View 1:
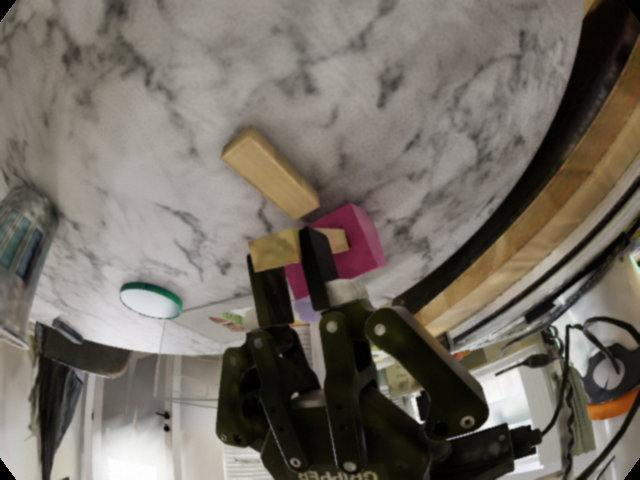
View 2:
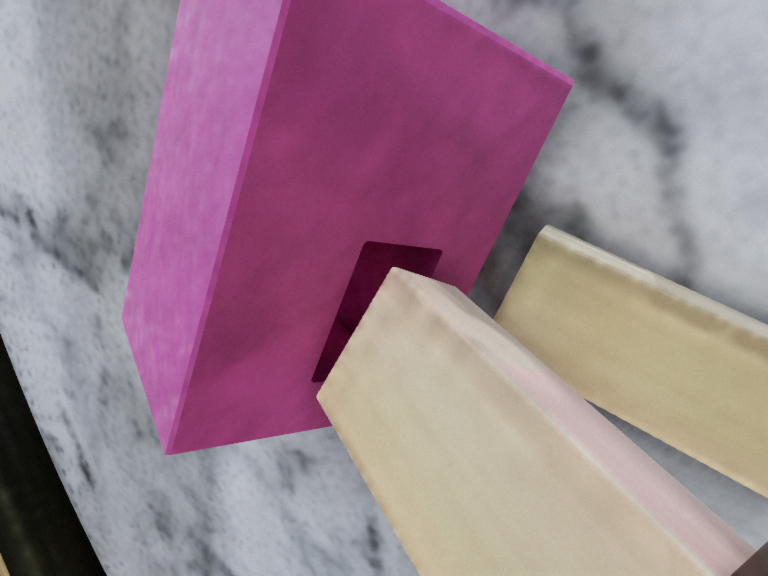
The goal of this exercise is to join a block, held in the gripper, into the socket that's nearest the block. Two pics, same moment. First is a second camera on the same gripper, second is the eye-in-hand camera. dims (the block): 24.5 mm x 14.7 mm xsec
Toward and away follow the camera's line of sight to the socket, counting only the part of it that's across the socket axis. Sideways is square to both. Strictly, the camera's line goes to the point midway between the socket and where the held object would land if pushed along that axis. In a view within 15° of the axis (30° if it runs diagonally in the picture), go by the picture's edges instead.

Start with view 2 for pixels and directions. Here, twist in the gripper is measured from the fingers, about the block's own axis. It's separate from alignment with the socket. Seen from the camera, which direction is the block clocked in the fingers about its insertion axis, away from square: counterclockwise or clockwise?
clockwise

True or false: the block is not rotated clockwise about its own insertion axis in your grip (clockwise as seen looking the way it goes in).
False

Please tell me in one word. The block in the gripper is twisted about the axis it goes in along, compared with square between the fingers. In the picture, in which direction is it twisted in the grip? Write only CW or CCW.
CW

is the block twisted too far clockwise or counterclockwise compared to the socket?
clockwise

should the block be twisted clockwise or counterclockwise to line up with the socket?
counterclockwise

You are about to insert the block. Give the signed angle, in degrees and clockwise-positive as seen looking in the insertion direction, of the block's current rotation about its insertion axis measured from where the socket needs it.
+10°

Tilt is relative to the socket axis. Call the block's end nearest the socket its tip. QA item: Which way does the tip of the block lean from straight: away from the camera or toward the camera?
The tip leans 3° away from the camera.

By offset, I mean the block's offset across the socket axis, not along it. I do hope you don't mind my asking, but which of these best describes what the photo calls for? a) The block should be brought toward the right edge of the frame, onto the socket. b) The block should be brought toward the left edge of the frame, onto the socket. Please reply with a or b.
a

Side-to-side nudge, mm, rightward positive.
1.6 mm

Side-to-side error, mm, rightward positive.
-1.6 mm

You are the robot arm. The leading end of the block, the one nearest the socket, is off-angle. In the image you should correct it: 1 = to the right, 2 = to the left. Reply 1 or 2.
2

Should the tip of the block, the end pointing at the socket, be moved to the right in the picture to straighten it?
No

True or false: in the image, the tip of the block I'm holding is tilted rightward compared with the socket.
True
